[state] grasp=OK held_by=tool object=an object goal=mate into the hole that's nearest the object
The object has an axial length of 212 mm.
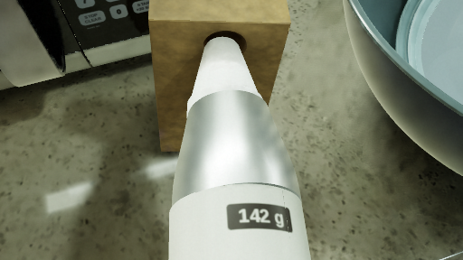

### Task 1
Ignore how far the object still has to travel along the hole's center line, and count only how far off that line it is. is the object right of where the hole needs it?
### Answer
no
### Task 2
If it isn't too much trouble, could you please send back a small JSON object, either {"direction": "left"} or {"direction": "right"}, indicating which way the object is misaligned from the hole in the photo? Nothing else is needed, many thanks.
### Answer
{"direction": "left"}
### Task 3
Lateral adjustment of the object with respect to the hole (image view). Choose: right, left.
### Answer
Right
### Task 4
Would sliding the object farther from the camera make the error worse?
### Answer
No
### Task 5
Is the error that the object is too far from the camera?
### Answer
No
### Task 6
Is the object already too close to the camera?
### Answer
Yes
